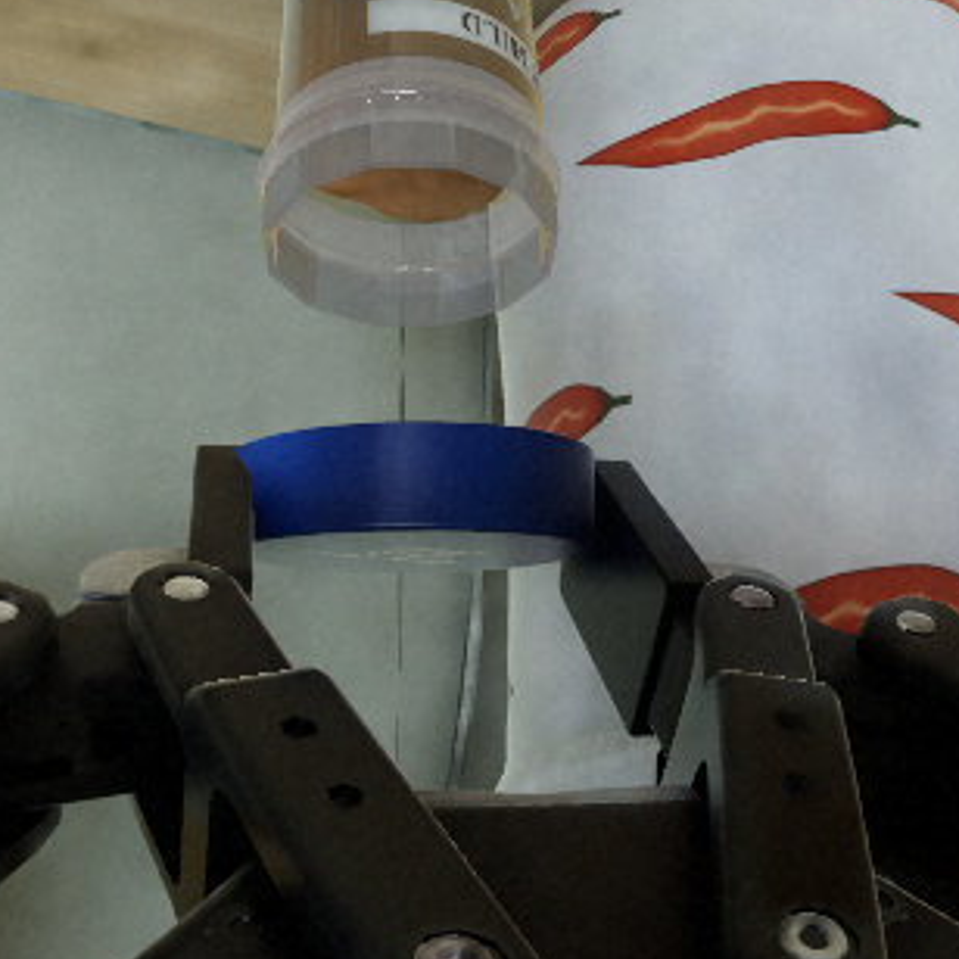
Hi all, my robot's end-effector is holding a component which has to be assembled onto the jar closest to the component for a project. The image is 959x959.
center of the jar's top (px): [409, 252]
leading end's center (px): [411, 461]
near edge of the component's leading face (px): [412, 419]
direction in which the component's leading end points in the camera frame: [0.03, -0.97, 0.26]
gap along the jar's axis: 32.6 mm
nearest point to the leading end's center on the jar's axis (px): [410, 453]
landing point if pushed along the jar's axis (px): [410, 261]

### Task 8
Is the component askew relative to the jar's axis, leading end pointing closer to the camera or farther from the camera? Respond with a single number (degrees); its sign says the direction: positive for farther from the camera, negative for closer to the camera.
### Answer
-13.1

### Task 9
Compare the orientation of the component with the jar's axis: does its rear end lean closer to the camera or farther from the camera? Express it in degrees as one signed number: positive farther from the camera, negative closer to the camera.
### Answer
+13.1

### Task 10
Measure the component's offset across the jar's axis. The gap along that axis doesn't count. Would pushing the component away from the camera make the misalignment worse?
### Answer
Yes
